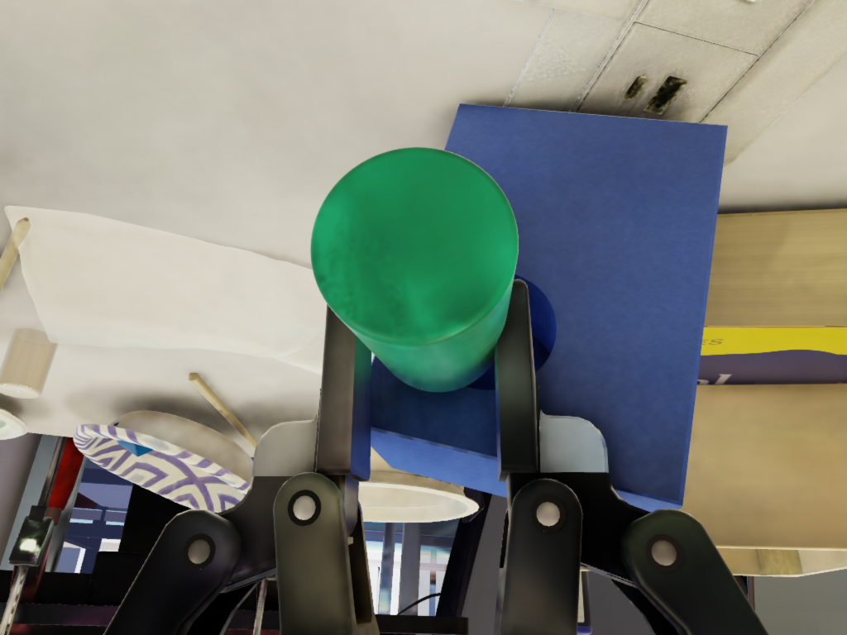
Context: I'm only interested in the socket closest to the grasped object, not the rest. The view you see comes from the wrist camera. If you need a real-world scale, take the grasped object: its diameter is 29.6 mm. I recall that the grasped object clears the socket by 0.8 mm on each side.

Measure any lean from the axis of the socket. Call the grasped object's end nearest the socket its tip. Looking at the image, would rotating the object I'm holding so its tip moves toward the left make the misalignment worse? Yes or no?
Yes

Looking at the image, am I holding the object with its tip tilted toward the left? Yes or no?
Yes

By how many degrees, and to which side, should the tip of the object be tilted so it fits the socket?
2° to the right

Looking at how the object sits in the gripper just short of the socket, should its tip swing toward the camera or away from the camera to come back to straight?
Its tip should swing 14° toward the camera.

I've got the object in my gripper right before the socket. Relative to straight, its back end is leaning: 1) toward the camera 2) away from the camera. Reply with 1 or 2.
1

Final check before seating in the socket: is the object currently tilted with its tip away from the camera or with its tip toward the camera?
It is tilted with its tip 14° away from the camera.

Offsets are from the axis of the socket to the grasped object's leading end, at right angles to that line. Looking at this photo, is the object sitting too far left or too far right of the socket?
It's sitting too far left.

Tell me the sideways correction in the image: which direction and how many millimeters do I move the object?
Right, 11.5 mm

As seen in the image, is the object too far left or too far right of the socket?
Too far left
